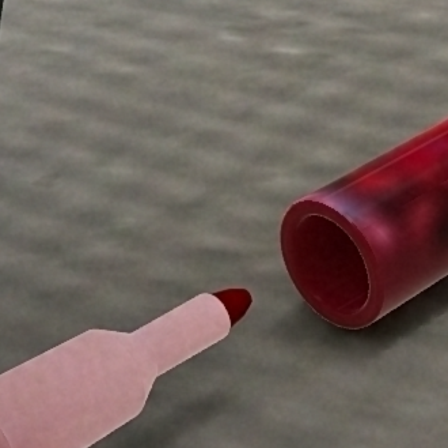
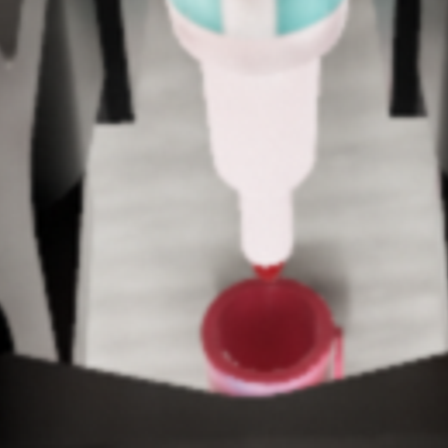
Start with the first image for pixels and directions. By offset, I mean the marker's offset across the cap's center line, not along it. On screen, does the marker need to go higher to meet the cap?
No
